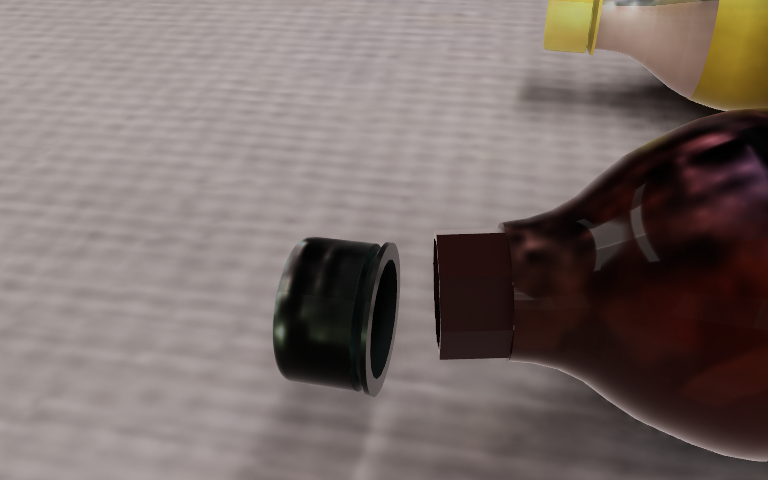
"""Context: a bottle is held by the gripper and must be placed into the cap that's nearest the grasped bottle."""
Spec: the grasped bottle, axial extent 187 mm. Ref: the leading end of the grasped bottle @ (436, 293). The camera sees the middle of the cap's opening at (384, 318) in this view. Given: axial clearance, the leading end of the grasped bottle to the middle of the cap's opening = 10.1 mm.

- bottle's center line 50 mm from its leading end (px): (714, 283)
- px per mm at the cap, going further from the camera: 1.0
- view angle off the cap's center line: 79 deg
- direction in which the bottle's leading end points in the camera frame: [-1.00, 0.04, 0.03]
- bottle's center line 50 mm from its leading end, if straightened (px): (730, 328)
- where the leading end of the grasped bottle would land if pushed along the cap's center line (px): (381, 286)
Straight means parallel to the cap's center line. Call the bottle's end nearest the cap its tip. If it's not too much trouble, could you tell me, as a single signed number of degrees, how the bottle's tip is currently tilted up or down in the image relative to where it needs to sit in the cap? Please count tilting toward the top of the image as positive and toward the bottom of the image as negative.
-9°
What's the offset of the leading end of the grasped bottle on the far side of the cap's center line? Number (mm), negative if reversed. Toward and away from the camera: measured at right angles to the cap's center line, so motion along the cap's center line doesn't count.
-6.5
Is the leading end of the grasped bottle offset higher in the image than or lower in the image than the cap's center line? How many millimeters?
higher, 5.8 mm
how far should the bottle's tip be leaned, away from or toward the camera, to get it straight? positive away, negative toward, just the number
+9°
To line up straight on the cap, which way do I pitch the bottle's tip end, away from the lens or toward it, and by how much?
Away from the lens, 9°
